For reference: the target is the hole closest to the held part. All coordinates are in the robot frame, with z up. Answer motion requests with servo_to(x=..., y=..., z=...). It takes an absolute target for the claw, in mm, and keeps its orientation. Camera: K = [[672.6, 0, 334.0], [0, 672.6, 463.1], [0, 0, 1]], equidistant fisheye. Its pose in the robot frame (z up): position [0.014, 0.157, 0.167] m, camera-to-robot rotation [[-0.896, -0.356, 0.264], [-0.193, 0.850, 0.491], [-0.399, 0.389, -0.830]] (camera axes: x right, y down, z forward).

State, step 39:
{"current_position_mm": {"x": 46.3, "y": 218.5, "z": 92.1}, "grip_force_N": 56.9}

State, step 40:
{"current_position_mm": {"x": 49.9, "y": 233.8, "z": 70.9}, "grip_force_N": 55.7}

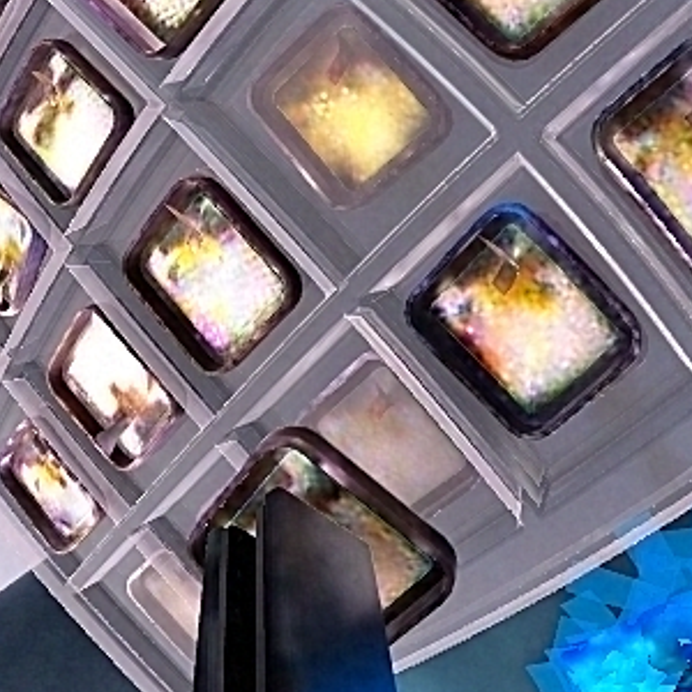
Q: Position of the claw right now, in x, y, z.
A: {"x": 49.9, "y": 233.8, "z": 70.9}
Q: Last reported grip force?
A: 55.7 N
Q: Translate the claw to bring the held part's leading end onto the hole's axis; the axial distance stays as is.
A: servo_to(x=54.3, y=236.3, z=70.9)
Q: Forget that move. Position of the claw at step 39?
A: {"x": 46.3, "y": 218.5, "z": 92.1}
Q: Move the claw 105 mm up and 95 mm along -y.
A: servo_to(x=49.9, y=138.8, z=175.9)
